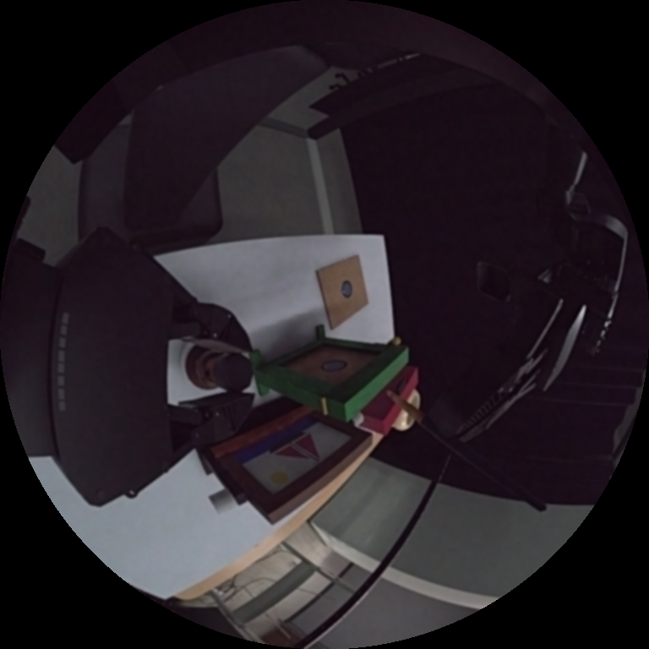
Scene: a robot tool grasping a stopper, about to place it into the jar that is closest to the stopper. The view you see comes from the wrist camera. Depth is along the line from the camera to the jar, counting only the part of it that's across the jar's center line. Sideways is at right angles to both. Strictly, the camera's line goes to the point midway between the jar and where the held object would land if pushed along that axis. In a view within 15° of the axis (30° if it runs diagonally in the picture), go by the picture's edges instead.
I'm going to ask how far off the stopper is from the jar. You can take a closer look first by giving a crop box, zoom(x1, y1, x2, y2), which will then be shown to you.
zoom(150, 320, 250, 420)
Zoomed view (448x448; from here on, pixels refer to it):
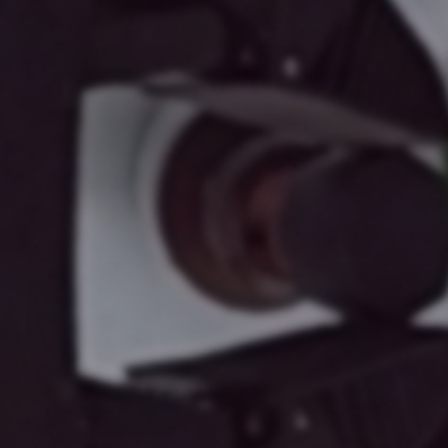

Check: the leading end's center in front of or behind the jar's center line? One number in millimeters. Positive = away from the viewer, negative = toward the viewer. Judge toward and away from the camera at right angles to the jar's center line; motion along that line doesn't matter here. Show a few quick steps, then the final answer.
Leading end at [305, 233], jar at [297, 223]
Gap along the axis ≈ 10.4 mm
Pushed straight in, it lands at [287, 221]
Its miss has a component of 9.7 px toward the viewer
Scale that way ≈ 4.38 px/mm
Offset = 9.7 / 4.38 = 2.2 mm
So: -2.2

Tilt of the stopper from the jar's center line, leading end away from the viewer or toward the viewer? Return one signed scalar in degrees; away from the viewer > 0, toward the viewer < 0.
-8

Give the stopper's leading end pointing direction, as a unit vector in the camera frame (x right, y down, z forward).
[-0.91, 0.13, 0.40]

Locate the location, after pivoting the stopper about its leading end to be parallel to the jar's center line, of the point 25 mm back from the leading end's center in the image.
[356, 267]
